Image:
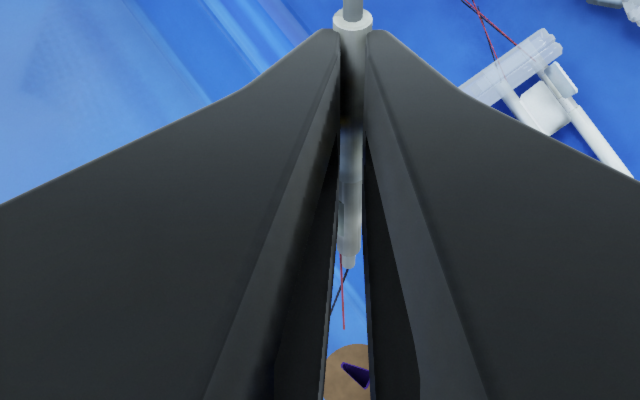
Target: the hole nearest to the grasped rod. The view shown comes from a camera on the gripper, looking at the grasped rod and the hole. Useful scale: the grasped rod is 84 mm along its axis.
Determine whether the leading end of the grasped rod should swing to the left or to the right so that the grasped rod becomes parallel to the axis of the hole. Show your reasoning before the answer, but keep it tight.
Leading end at (335, 325)
50 mm back along its center line: (334, 167)
If it were straight, that would be at (265, 161)
The difference has a component of 60.1 px to the right
At about 6.19 px/mm, that's 60.1 / 6.19 = 9.7 mm
Its rear end leans asin(9.7 / 50) = 11° that way, so its leading end points to the left
So: Right
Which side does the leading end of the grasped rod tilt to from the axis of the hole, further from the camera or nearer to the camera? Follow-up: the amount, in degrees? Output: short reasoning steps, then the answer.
Leading end at (335, 325)
50 mm back along its center line: (334, 167)
If it were straight, that would be at (265, 161)
The difference has a component of 26.8 px nearer to the camera
At about 4.11 px/mm, that's 26.8 / 4.11 = 6.5 mm
Its rear end leans asin(6.5 / 50) = 7° that way, so its leading end points further from the camera
So: 7° further
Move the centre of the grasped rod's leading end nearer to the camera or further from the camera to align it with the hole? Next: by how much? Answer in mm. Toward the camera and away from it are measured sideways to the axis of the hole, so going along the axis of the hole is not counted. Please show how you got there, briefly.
Leading end at (335, 325), hole at (354, 375)
Gap along the axis ≈ 9.8 mm
Pushed straight in, it lands at (345, 349)
Its miss has a component of 27.3 px further from the camera
Scale that way ≈ 3.94 px/mm
Offset = 27.3 / 3.94 = 6.9 mm
So: 6.9 mm nearer
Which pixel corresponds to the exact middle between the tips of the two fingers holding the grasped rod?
(352, 71)
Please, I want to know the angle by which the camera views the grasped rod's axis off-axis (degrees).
30
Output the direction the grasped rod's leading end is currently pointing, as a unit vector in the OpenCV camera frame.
[0.02, 0.64, 0.77]
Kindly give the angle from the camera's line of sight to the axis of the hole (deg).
31
